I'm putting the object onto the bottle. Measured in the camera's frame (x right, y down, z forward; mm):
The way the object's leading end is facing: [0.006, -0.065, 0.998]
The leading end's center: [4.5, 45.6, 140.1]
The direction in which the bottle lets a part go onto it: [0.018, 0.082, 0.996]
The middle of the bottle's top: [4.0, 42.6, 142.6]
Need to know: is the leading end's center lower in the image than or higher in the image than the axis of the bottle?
Lower
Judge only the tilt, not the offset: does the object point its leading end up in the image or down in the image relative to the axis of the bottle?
Up
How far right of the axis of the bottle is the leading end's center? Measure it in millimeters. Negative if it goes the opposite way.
1
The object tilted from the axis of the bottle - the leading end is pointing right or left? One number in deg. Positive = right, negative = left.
-1
